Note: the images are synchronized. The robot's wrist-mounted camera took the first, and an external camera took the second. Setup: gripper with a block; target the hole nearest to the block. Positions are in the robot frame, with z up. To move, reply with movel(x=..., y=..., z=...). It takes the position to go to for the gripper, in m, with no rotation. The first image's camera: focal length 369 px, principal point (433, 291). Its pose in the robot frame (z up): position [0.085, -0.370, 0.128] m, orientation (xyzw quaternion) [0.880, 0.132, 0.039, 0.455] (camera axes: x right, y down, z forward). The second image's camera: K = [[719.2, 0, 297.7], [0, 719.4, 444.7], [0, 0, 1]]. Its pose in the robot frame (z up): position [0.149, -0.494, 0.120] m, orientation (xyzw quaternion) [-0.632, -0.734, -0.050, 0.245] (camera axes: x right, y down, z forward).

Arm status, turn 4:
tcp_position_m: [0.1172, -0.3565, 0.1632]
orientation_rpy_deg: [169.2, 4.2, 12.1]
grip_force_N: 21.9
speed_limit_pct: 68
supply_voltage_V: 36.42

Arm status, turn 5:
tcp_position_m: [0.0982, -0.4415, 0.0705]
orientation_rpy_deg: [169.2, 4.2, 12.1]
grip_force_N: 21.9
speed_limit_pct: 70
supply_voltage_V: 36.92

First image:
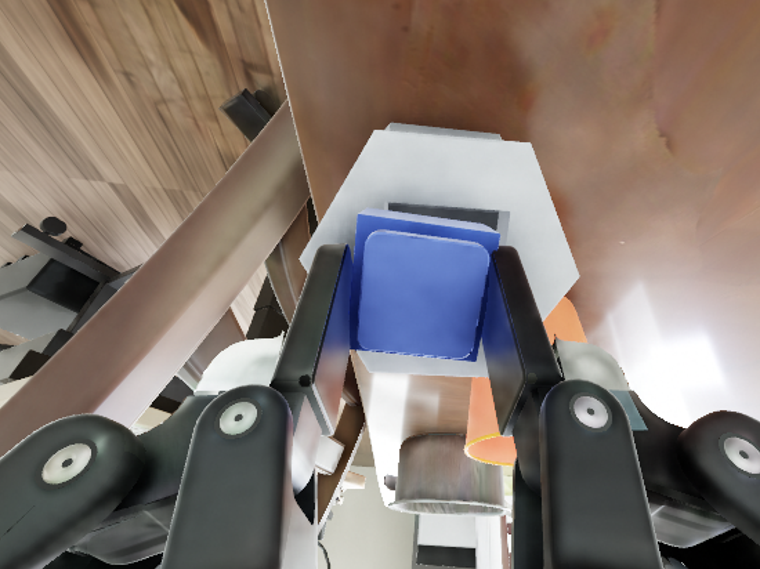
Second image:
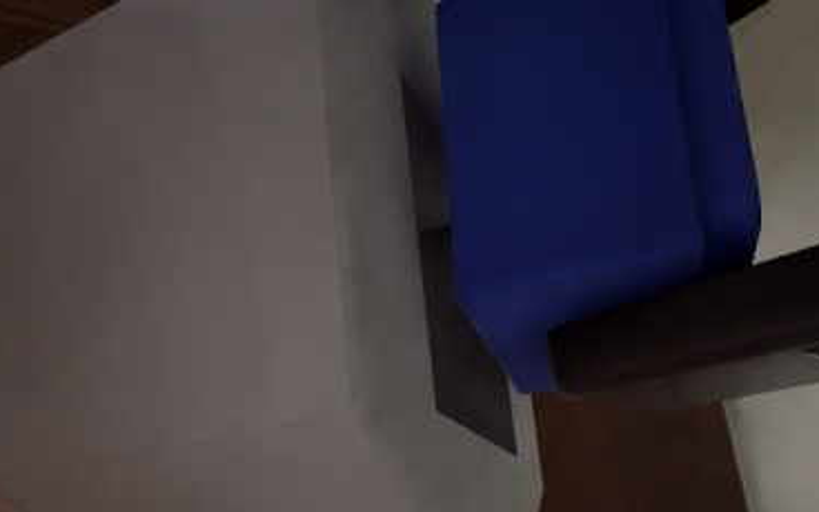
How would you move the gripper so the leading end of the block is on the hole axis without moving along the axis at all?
movel(x=0.1047, y=-0.4394, z=0.0696)

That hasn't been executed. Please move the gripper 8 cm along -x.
movel(x=0.0182, y=-0.4415, z=0.0705)
